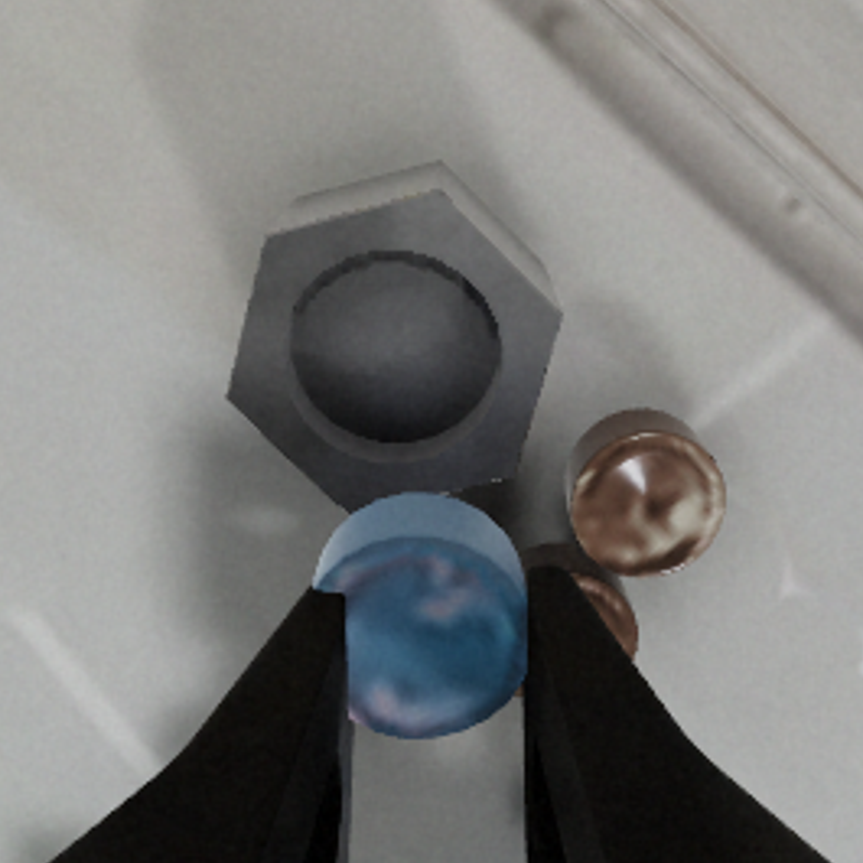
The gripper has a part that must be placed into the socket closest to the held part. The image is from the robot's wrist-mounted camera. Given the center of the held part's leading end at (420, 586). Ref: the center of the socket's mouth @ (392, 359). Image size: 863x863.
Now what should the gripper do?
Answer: Move the part 4.9 mm left and 15.6 mm closer to the camera. Then slide it straight in.
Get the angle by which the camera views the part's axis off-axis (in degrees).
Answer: 25 deg
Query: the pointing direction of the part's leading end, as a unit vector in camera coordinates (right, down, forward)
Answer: [-0.05, -0.19, 0.98]
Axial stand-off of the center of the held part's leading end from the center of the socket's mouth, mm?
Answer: Can't tell exactly from nearly end-on: probably 12 to 27 mm. A side view would help.
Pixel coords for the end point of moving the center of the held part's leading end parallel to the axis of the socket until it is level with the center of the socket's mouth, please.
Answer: (424, 502)
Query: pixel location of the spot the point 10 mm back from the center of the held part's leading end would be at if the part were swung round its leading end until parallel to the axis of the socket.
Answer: (418, 634)
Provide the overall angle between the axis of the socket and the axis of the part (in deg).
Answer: 0 deg
